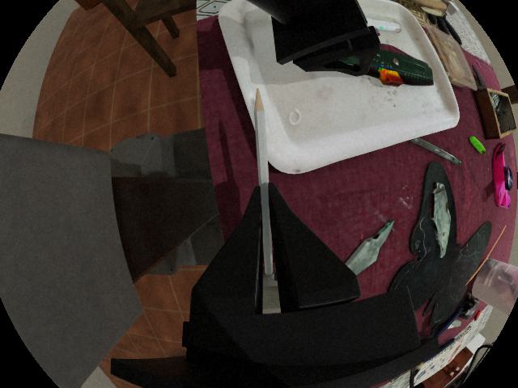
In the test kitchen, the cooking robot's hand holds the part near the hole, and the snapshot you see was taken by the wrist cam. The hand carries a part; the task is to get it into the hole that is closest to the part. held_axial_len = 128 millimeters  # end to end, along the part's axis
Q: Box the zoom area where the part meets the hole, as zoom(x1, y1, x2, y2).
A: zoom(210, 200, 310, 300)
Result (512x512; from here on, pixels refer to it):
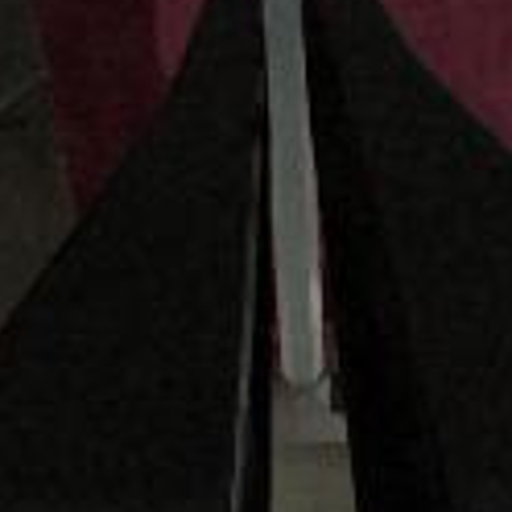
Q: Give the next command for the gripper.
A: Shift the part 7.0 mm right and 4.2 mm to the near side. Then guide it straight in.
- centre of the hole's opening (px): (349, 392)
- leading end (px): (302, 371)
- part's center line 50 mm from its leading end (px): (286, 73)
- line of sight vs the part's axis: 48 degrees
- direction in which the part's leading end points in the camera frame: [0.07, 0.95, 0.31]
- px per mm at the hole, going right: 6.8
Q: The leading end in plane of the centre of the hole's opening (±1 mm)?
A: yes
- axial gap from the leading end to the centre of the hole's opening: 0.6 mm
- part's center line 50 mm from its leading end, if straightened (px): (296, 71)
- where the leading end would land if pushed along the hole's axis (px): (302, 374)
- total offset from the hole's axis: 8.2 mm
